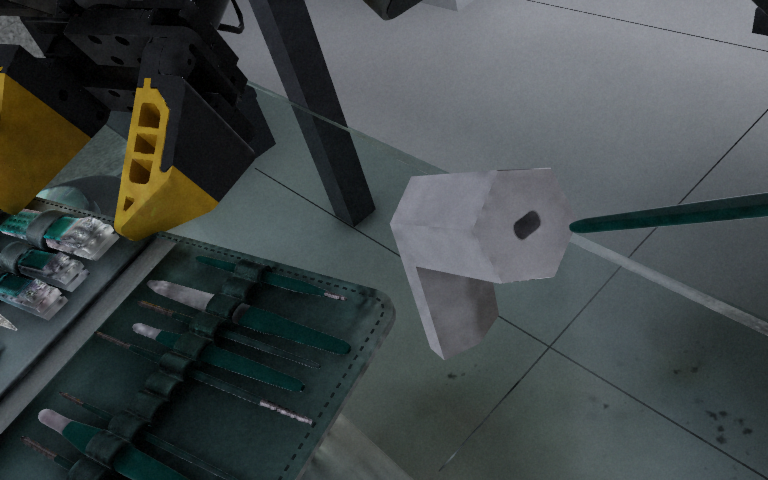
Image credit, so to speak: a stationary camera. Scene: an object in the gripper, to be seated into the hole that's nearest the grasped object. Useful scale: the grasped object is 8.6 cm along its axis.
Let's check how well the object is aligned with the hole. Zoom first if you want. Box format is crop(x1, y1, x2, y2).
crop(450, 70, 740, 360)
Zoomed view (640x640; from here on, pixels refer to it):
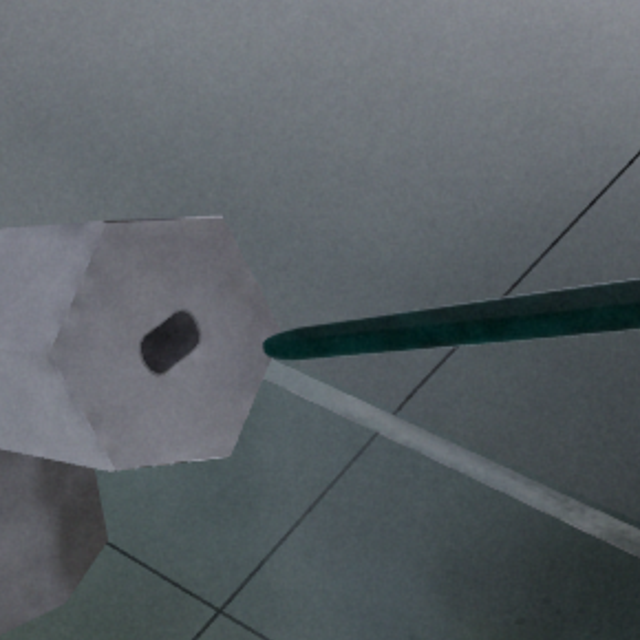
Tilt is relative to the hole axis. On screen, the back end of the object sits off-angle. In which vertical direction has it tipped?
Up
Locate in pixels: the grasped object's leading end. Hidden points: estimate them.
[269, 347]
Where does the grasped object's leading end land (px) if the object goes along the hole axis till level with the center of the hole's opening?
[171, 341]
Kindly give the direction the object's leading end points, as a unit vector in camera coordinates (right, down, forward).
[-0.60, 0.08, 0.80]
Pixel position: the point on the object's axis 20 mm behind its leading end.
[478, 321]
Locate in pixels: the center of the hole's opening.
[170, 342]
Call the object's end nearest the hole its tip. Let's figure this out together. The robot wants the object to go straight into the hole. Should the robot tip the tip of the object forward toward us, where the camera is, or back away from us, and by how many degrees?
Back away from us, 13.0 degrees.
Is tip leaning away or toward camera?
toward
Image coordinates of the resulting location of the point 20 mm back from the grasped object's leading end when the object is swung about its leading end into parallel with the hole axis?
[440, 356]
